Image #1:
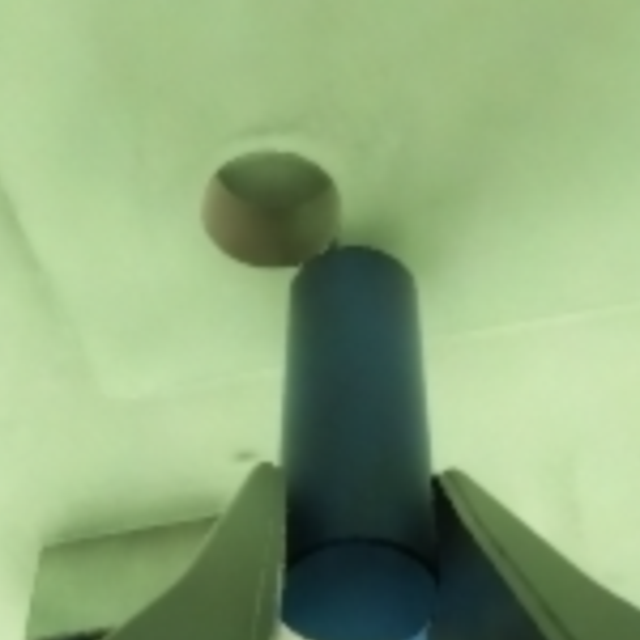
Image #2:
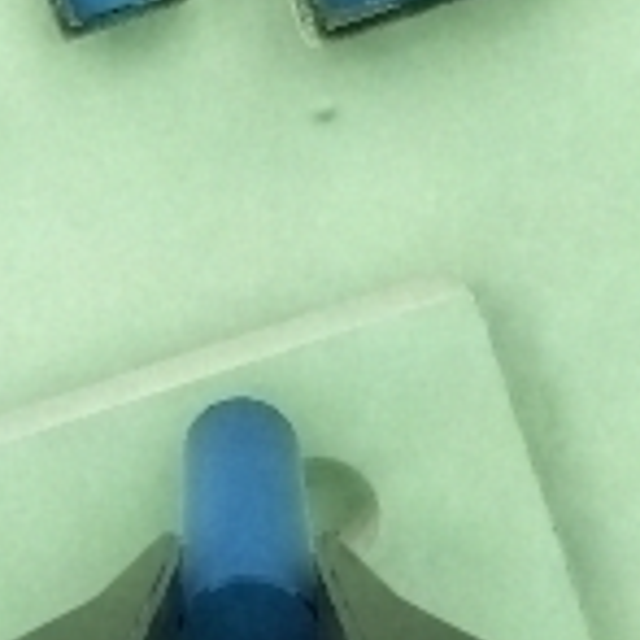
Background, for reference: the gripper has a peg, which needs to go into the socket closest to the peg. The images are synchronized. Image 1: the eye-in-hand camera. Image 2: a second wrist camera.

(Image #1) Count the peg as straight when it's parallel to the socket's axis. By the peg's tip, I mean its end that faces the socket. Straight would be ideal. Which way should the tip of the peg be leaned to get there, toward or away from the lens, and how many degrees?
Toward the lens, 3°
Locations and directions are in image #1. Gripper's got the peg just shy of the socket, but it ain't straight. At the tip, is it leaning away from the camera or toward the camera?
Away
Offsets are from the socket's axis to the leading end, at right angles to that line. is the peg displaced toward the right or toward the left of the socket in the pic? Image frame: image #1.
toward the right
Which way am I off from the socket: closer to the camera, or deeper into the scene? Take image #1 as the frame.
Deeper into the scene.
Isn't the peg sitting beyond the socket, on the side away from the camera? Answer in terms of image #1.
Yes
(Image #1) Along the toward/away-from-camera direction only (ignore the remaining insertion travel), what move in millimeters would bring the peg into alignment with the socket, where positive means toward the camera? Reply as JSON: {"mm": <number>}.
{"mm": 10.7}
